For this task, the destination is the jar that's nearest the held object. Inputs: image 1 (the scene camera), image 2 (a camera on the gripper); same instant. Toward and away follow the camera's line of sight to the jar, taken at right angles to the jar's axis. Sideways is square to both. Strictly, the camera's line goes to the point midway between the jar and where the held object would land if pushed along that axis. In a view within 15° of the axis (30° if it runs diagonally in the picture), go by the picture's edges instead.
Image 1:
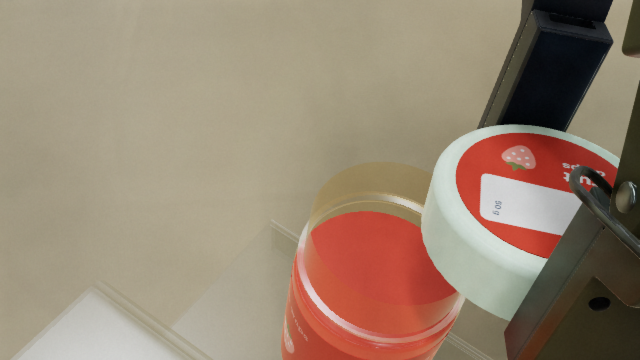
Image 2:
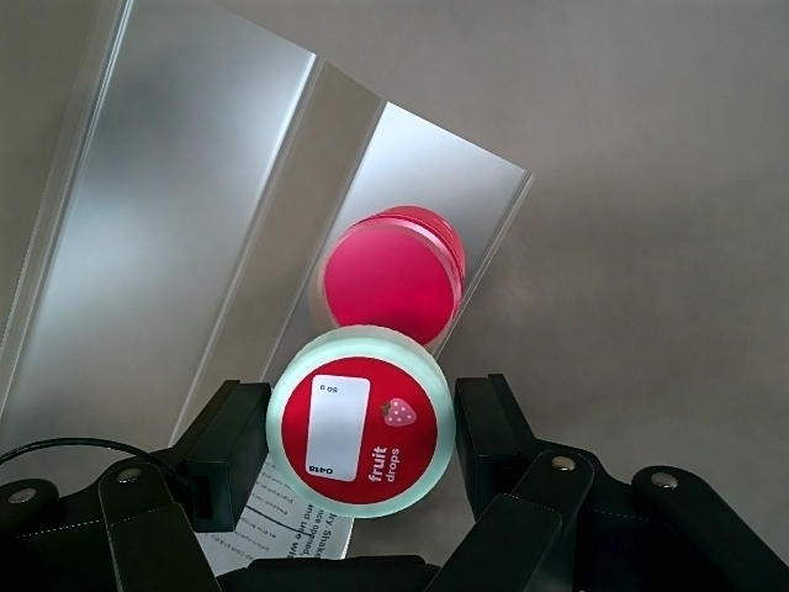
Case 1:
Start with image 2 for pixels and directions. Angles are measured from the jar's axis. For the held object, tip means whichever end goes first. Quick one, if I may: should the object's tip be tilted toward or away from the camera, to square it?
Toward

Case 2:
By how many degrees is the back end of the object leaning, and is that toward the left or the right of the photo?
5°, toward the right.

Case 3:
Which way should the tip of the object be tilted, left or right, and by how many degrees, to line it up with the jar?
Right, 5 degrees

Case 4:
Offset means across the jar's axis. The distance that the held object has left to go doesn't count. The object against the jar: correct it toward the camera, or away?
toward the camera
